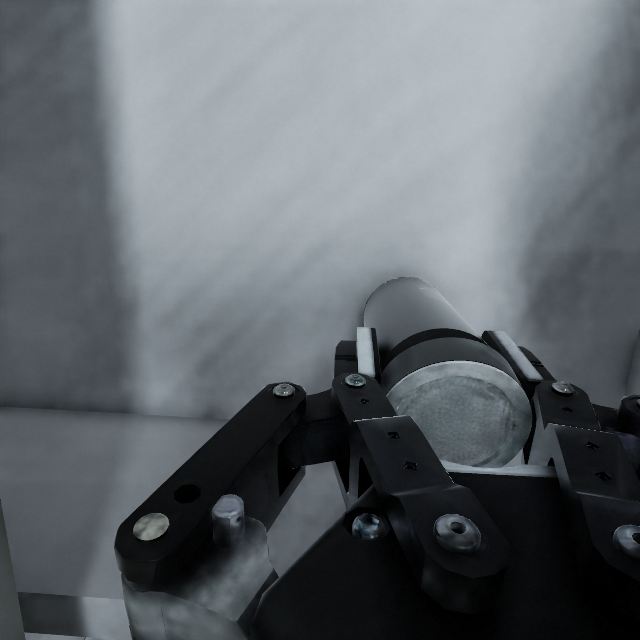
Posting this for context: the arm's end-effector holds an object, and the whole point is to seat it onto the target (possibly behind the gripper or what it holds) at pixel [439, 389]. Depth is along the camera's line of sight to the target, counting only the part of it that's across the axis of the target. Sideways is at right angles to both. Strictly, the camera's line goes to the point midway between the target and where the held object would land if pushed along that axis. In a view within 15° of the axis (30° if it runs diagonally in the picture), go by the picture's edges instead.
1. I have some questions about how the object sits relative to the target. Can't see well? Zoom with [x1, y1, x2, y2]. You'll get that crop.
[320, 230, 600, 510]
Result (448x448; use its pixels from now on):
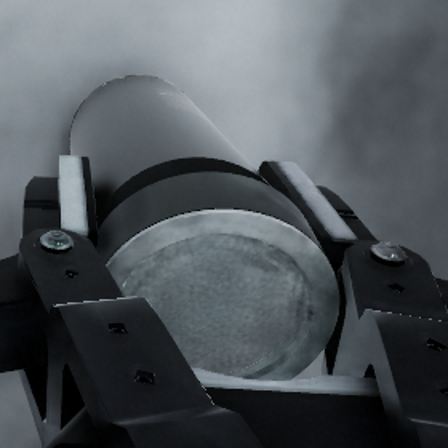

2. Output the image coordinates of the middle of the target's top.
[190, 255]

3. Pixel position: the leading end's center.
[199, 269]

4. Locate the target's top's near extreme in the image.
[149, 165]

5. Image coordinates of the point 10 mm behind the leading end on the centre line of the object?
[208, 304]

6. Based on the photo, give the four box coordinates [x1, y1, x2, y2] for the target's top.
[87, 157, 296, 347]

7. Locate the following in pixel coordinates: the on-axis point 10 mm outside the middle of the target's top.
[200, 278]

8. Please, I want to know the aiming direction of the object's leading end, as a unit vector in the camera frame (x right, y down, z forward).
[0.07, -0.44, 0.89]

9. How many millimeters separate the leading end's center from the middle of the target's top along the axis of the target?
10.8 mm

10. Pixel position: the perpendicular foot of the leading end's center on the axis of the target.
[201, 280]

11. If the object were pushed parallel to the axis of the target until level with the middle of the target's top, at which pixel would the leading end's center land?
[188, 246]

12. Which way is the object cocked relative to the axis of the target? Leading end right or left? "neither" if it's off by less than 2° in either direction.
right

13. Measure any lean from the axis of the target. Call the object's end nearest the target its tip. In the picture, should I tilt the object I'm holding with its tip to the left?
Yes

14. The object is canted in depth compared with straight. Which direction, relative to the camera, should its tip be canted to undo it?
Away from the camera

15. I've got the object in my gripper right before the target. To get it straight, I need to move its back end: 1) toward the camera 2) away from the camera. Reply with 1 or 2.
1

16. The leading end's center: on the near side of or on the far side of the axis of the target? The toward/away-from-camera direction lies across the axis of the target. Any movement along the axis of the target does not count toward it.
near side

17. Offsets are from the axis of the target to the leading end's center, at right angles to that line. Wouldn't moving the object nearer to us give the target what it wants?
No
